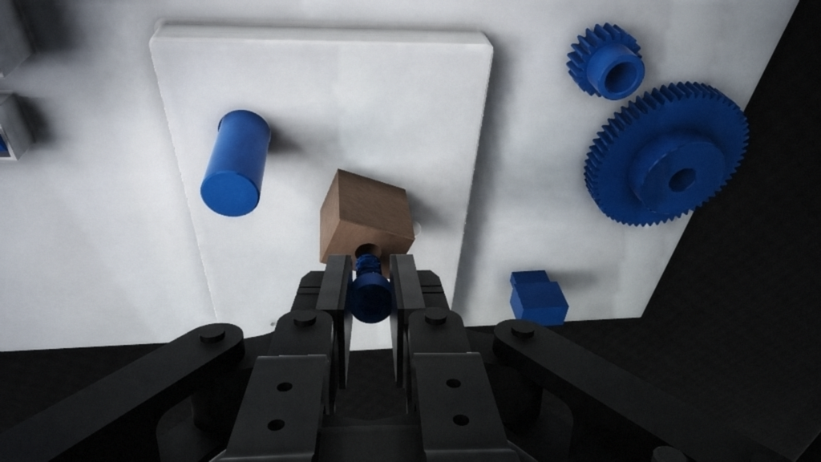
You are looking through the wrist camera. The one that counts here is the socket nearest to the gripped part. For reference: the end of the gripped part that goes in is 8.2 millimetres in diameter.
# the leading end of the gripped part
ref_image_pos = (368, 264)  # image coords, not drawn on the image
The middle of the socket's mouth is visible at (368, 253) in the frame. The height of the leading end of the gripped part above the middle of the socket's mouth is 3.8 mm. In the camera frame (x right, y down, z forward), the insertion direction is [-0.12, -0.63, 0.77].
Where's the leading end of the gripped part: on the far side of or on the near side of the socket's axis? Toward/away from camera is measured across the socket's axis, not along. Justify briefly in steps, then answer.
Leading end at (368, 264), socket at (368, 253)
Gap along the axis ≈ 3.8 mm
Pushed straight in, it lands at (367, 257)
Its miss has a component of 3.6 px to the far side
Scale that way ≈ 2.21 px/mm
Offset = 3.6 / 2.21 = 1.6 mm
Final answer: Far side
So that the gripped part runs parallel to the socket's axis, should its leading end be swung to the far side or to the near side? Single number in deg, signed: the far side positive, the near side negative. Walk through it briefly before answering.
If it were straight, the gripped part would be seen about 43° from end-on
It's seen about 24° from end-on
Its rear end leans 43 - 24 = 19° to the near side, so its leading end points to the far side
Final answer: -19
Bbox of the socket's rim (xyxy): [354, 243, 381, 263]
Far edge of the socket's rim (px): (369, 263)
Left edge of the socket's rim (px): (354, 254)
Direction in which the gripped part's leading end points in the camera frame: [-0.11, -0.34, 0.93]
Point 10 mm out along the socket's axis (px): (370, 273)
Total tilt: 19 deg
